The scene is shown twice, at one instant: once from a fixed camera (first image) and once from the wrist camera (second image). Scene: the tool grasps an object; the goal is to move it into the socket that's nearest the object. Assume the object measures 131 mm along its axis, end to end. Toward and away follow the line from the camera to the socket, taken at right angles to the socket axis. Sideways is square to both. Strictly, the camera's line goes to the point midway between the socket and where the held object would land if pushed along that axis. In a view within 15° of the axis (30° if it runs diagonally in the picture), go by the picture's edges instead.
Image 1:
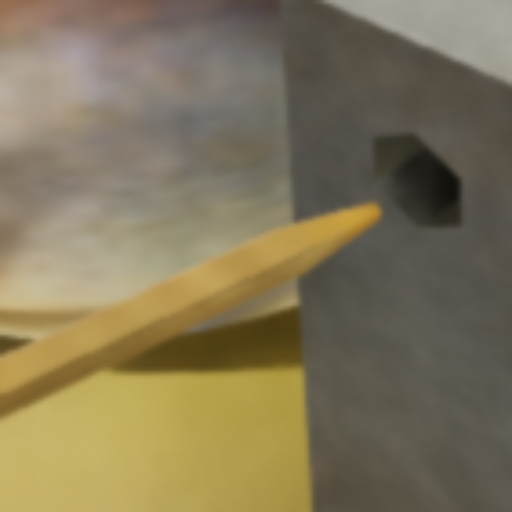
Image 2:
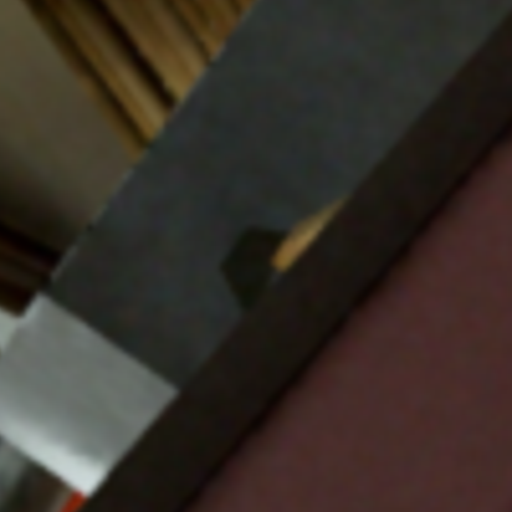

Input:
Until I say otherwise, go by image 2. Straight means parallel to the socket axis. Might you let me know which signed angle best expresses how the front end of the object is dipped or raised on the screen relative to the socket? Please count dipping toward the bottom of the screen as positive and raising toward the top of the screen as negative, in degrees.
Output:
-8°
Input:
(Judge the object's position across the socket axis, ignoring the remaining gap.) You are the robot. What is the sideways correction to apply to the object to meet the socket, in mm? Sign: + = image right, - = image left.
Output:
+0.7 mm
